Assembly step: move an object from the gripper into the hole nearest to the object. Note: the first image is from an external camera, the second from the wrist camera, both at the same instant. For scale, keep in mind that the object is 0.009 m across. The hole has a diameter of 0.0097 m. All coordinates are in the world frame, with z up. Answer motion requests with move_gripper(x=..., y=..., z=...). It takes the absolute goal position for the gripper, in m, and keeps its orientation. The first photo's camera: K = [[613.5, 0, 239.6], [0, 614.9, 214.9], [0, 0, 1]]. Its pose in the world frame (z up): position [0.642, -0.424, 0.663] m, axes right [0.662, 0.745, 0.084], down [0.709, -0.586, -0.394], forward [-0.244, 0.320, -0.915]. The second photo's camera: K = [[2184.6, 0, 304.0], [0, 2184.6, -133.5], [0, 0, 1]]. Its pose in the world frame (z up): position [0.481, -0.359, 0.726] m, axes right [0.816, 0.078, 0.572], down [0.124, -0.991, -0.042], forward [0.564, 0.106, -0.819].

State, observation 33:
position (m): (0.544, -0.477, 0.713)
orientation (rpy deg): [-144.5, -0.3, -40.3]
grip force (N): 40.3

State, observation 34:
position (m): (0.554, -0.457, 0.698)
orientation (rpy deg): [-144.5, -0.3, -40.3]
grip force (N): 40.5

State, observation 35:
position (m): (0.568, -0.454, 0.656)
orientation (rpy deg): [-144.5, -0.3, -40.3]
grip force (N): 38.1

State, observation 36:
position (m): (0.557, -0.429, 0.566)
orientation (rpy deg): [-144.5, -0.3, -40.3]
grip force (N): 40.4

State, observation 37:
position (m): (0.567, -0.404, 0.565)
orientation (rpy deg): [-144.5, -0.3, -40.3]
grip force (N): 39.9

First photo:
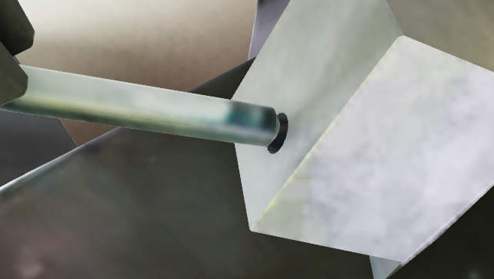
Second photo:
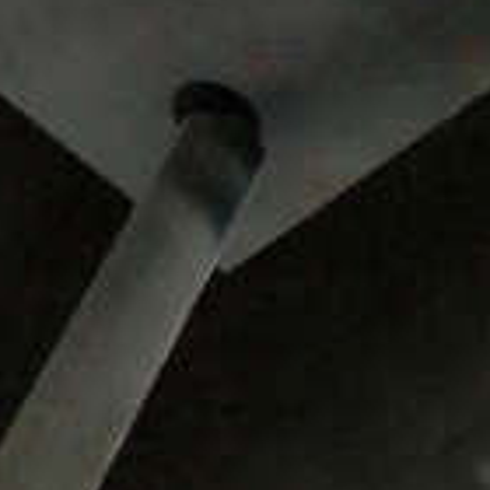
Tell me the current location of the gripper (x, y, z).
(0.567, -0.404, 0.565)

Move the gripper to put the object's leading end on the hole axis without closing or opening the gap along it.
move_gripper(x=0.566, y=-0.404, z=0.563)

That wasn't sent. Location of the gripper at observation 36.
(0.557, -0.429, 0.566)
